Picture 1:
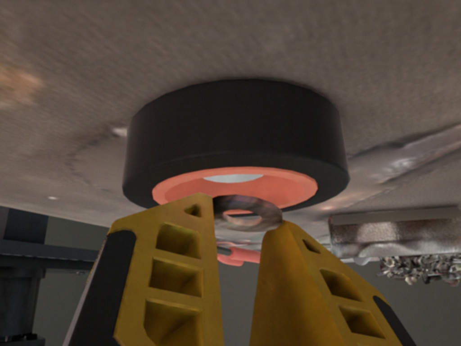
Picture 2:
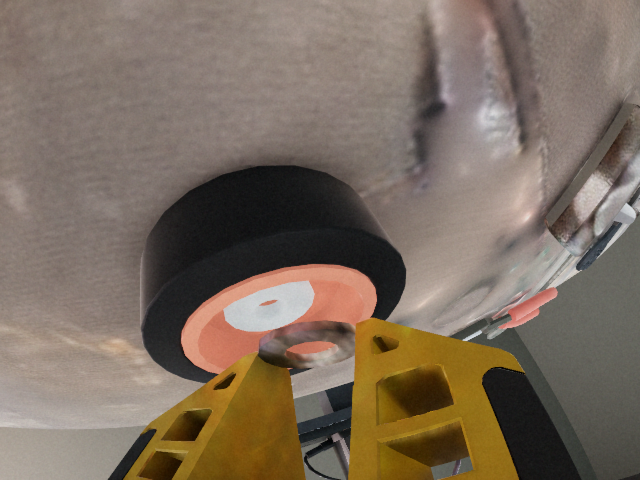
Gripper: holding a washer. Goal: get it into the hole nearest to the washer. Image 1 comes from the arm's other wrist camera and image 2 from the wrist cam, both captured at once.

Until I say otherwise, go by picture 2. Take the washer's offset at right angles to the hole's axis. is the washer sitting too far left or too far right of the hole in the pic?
too far right

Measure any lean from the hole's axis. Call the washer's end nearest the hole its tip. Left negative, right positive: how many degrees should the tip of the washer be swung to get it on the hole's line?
-13°

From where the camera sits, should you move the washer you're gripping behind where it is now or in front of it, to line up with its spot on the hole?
In front
